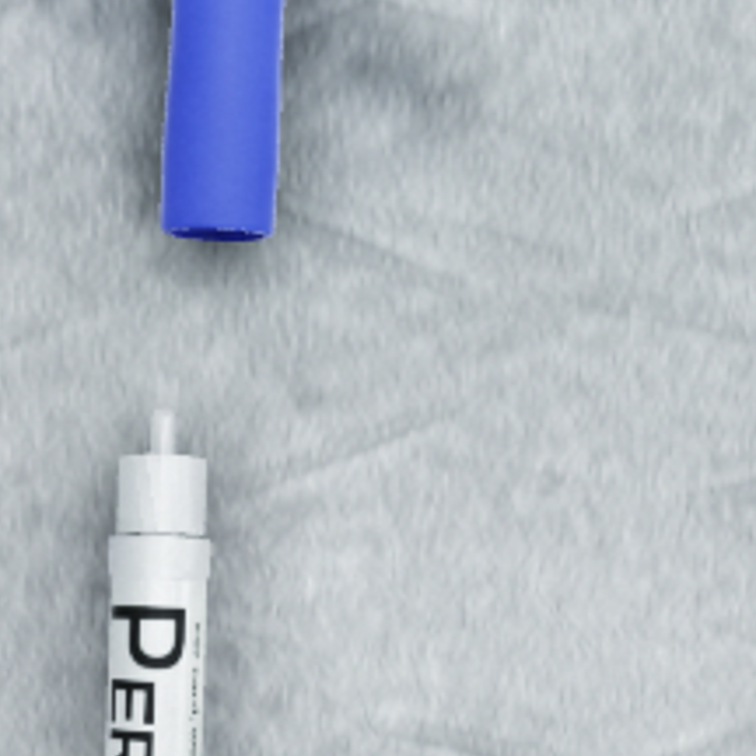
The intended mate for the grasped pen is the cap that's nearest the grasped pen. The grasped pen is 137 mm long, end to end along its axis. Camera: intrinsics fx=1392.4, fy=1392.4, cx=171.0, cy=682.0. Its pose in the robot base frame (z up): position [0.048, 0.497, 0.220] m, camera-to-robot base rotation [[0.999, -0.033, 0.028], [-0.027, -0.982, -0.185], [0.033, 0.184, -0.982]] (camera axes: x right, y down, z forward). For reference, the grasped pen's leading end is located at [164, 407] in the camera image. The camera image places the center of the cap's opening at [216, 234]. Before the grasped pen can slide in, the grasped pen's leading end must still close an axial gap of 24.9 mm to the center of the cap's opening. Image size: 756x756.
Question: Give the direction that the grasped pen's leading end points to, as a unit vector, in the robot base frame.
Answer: [0.06, 0.99, -0.14]
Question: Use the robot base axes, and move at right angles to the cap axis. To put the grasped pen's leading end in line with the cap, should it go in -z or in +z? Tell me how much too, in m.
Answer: Can't tell exactly from this view: somewhere between 0.0100 m -z and 0.0060 m +z. I'd look again from closer, or from another side.
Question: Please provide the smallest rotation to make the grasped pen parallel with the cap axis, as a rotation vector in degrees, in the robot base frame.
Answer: [9, -1, -1]
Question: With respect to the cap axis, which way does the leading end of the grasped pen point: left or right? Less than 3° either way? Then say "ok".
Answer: ok
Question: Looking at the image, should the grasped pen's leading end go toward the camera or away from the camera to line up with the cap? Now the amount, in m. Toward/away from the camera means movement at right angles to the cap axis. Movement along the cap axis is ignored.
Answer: Unclear from this view: somewhere between 0.0090 m toward and 0.0080 m away. A closer look or another angle would help.
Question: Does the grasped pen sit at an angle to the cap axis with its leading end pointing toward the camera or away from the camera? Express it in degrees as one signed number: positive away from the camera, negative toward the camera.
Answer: 8.6
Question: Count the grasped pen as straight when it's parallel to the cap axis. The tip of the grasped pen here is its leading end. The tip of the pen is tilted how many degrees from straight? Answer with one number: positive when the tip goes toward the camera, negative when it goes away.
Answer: -8.6°
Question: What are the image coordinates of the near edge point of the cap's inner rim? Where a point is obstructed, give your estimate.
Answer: [217, 228]
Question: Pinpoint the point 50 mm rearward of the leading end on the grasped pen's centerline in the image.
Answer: [154, 746]
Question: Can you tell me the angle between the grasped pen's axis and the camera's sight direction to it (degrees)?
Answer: 81.2°
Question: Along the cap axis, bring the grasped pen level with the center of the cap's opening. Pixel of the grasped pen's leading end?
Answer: [172, 230]
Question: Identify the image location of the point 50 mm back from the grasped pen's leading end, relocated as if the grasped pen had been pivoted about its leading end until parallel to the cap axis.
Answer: [149, 738]
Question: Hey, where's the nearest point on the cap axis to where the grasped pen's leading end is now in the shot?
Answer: [207, 409]
